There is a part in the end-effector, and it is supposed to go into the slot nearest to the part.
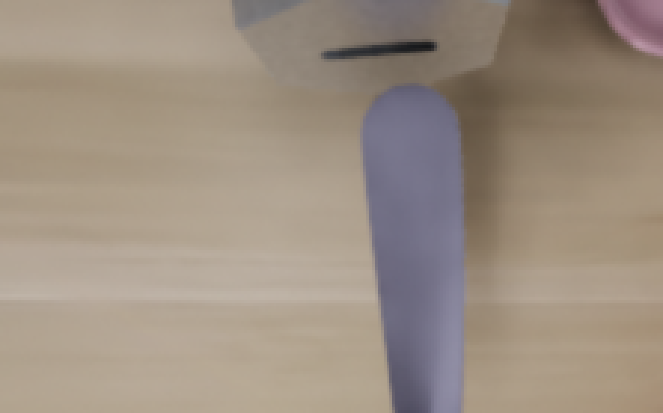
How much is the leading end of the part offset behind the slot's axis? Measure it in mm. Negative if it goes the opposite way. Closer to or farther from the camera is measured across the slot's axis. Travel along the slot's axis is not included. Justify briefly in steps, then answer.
Leading end at (409, 85), slot at (379, 50)
Gap along the axis ≈ 6.2 mm
Pushed straight in, it lands at (406, 51)
Its miss has a component of 4.0 px away from the viewer
Scale that way ≈ 2.15 px/mm
Offset = 4.0 / 2.15 = 1.9 mm
Answer: 1.9

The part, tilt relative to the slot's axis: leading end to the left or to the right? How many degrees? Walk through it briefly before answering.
Leading end at (409, 85)
50 mm back along its center line: (419, 340)
If it were straight, that would be at (434, 339)
The difference has a component of 14.7 px to the left
At about 4.84 px/mm, that's 14.7 / 4.84 = 3.0 mm
Its back end leans asin(3.0 / 50) = 3° that way, so its leading end points to the right
Answer: Right, 3 degrees

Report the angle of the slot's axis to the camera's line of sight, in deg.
69 degrees

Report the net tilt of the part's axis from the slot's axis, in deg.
4 degrees
